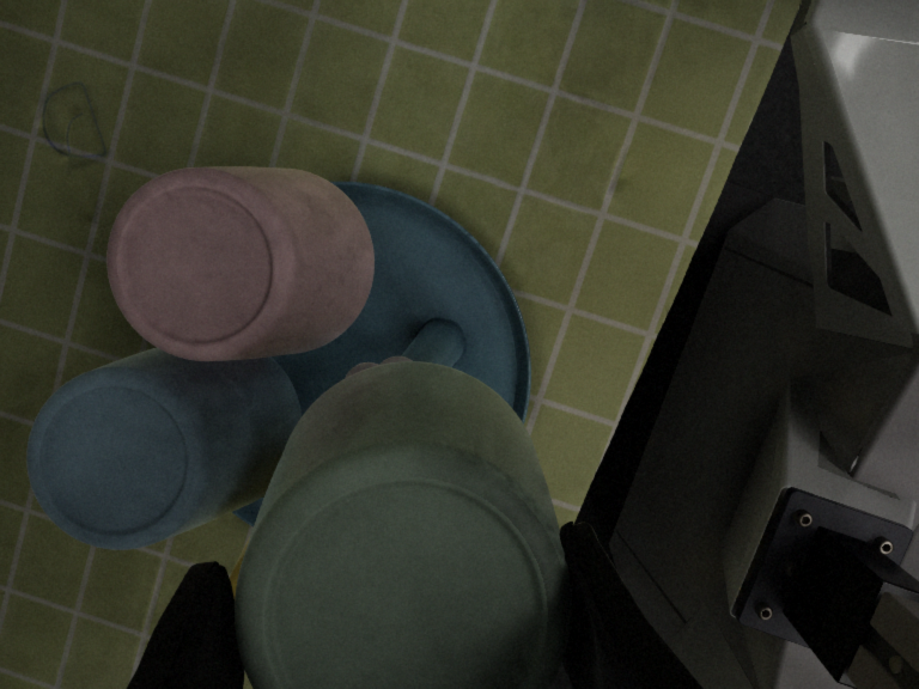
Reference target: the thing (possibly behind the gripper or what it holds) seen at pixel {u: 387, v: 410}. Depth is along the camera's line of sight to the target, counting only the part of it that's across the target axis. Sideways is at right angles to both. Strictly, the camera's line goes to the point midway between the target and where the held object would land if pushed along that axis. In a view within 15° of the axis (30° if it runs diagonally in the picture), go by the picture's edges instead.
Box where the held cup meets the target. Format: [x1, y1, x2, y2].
[120, 209, 600, 689]
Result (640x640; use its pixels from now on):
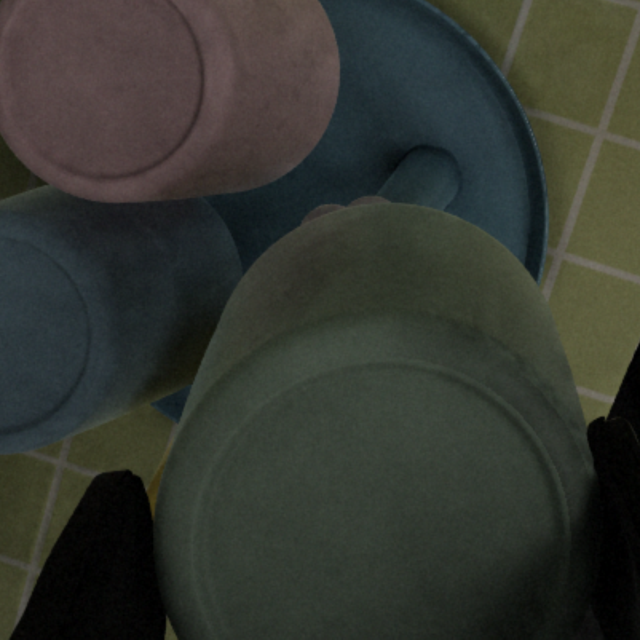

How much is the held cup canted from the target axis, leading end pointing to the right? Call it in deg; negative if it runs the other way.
-3.3

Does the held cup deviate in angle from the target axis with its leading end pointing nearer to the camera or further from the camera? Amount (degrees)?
further, 7.8 degrees

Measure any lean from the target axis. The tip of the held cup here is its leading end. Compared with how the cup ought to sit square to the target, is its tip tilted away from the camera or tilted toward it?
Away from the camera

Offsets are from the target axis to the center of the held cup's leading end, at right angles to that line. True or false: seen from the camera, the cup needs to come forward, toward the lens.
True

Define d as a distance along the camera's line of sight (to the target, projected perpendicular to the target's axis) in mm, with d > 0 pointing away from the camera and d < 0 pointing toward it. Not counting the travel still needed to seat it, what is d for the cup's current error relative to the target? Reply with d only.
15.4

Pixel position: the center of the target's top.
(357, 268)

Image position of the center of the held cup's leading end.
(388, 379)

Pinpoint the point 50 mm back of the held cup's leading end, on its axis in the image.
(383, 458)

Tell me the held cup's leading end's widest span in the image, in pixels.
355 px

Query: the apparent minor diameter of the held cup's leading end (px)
349 px

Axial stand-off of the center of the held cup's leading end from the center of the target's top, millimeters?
11.6 mm

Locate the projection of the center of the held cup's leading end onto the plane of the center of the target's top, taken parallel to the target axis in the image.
(395, 362)

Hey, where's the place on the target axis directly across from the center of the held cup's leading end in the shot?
(348, 280)
